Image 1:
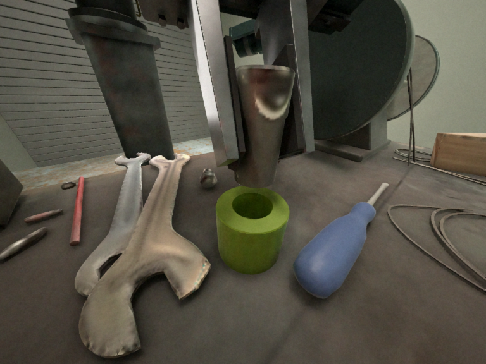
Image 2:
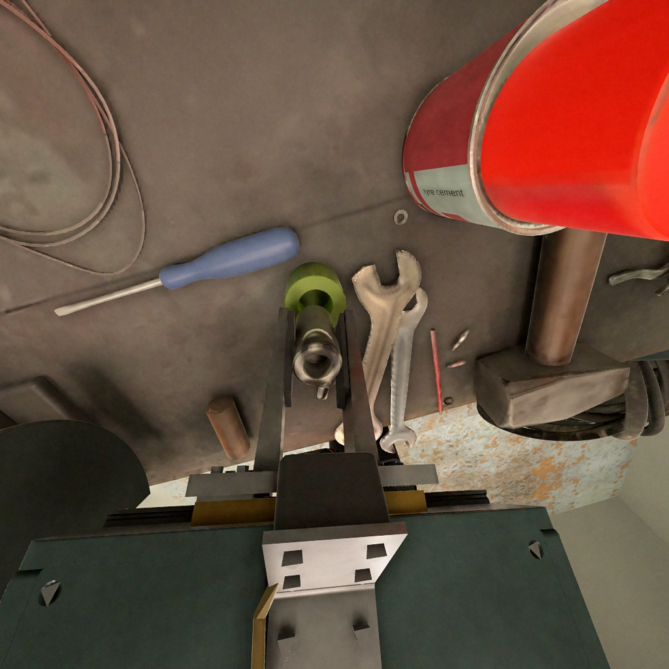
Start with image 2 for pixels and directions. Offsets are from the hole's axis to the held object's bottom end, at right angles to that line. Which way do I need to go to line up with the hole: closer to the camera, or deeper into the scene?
Closer to the camera.
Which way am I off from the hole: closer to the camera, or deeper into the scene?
Deeper into the scene.
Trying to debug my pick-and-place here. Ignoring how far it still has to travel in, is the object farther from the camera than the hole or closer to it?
Farther
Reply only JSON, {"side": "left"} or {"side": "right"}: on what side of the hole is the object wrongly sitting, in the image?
{"side": "left"}
